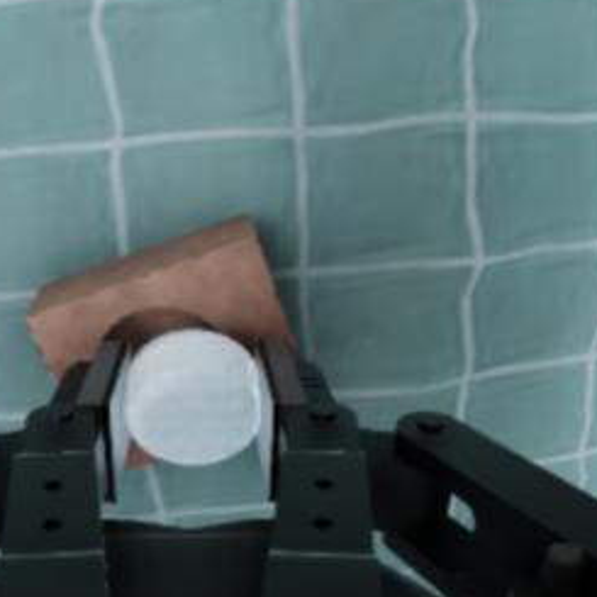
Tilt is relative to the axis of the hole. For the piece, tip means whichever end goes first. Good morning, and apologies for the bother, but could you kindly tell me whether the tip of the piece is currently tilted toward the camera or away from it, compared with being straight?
Toward
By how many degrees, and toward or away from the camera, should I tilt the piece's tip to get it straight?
13.1 degrees, away from the camera.
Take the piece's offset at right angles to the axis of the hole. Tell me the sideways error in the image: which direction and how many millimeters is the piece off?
Right, 7.1 mm
